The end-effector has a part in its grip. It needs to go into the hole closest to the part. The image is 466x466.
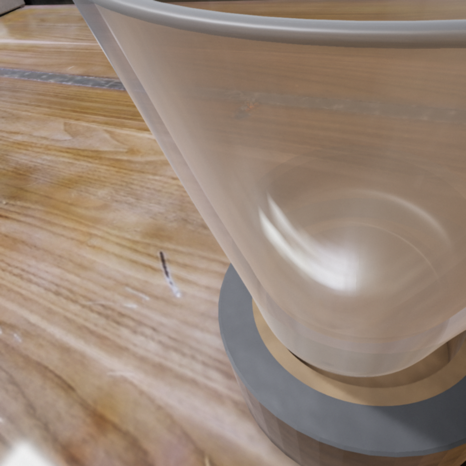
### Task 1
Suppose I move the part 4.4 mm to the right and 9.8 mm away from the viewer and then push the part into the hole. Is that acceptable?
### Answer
No. Tilt the part's top 3° to the left and 5° away from the viewer, pivoting on its lower end. Then make that move, and slide it straight in.
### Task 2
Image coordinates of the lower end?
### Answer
(348, 288)
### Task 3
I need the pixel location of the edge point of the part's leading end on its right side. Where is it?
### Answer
(446, 303)
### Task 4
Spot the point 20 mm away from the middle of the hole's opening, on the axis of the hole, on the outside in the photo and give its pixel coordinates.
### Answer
(364, 258)
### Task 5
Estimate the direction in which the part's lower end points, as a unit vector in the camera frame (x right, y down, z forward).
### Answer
[0.14, 0.62, 0.77]
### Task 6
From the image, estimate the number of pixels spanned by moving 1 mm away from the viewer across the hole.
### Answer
2.2
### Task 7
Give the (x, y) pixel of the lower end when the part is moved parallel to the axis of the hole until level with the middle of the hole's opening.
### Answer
(346, 314)
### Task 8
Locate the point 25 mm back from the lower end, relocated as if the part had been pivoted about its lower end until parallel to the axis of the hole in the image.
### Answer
(351, 236)
